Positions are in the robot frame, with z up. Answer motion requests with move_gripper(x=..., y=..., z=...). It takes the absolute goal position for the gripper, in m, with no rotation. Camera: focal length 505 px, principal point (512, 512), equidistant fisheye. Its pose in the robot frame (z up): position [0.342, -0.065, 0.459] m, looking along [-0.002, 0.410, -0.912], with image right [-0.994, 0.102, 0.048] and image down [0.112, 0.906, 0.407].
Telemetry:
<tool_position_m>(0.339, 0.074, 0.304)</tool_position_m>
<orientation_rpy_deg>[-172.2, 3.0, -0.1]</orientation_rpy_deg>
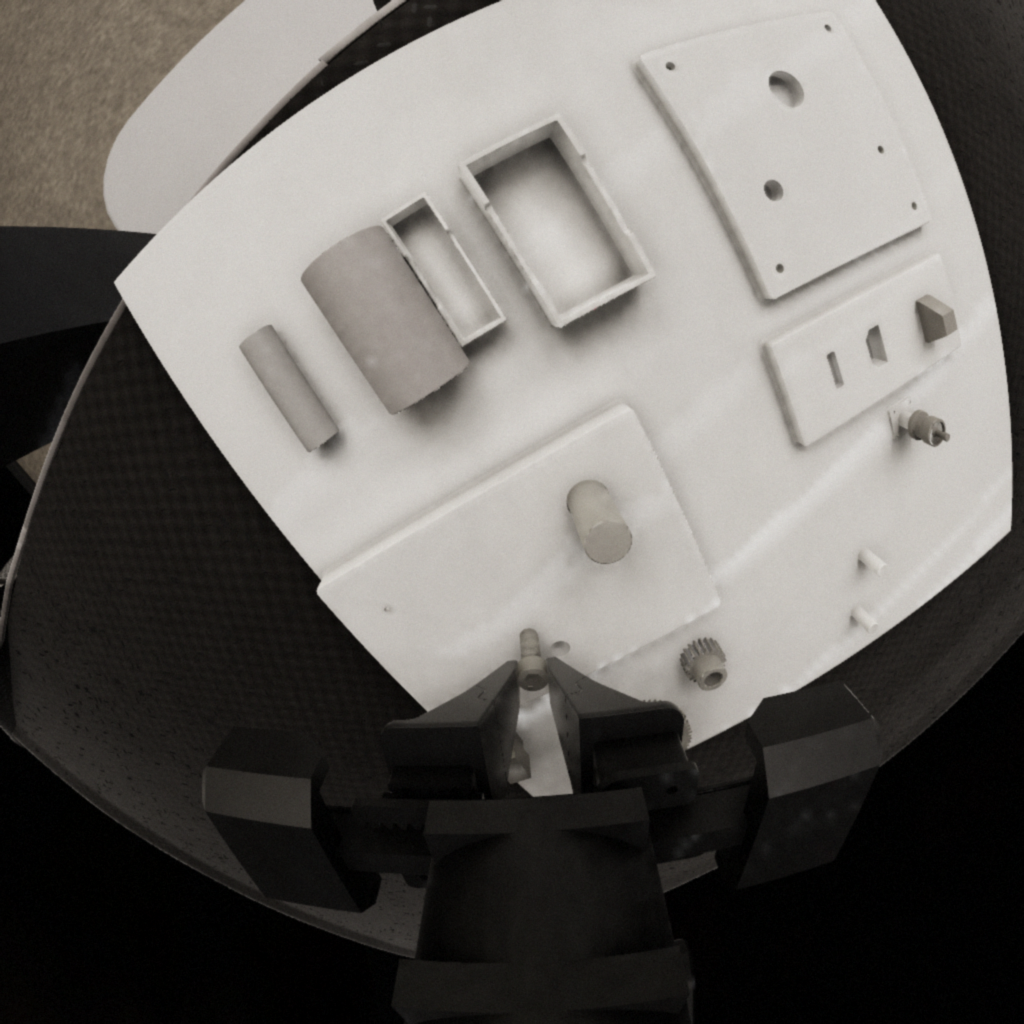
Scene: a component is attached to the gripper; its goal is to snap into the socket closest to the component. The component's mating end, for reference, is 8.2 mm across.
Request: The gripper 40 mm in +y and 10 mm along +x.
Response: move_gripper(x=0.349, y=0.114, z=0.304)

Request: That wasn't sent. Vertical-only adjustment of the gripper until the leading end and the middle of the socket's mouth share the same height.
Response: move_gripper(x=0.339, y=0.074, z=0.303)
